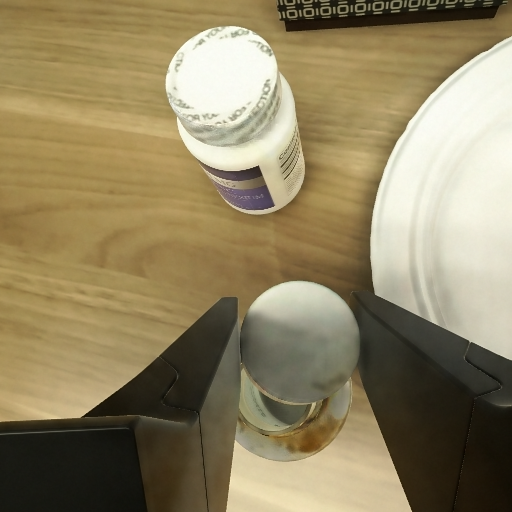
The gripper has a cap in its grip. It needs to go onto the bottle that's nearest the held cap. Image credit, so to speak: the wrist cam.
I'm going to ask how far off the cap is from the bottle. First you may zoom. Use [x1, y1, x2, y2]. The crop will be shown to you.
[140, 230, 420, 510]
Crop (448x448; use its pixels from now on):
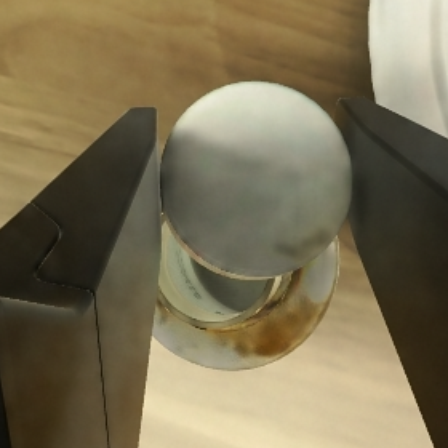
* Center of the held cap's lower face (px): (250, 183)
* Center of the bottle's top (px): (210, 258)
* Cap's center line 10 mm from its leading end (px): (255, 176)
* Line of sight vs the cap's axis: 7°
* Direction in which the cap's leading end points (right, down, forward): [0.00, 0.28, 0.96]
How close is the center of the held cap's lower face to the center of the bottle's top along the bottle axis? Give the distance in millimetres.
Can't tell exactly from nearly end-on: roughly 2 to 16 mm. A look from the side would help.
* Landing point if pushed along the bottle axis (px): (256, 186)
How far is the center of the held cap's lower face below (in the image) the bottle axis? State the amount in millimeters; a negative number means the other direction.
-11.5
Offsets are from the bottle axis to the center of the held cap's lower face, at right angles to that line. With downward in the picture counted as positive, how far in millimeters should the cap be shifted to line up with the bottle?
+11.5 mm
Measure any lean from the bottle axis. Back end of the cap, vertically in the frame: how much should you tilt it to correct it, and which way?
3°, down
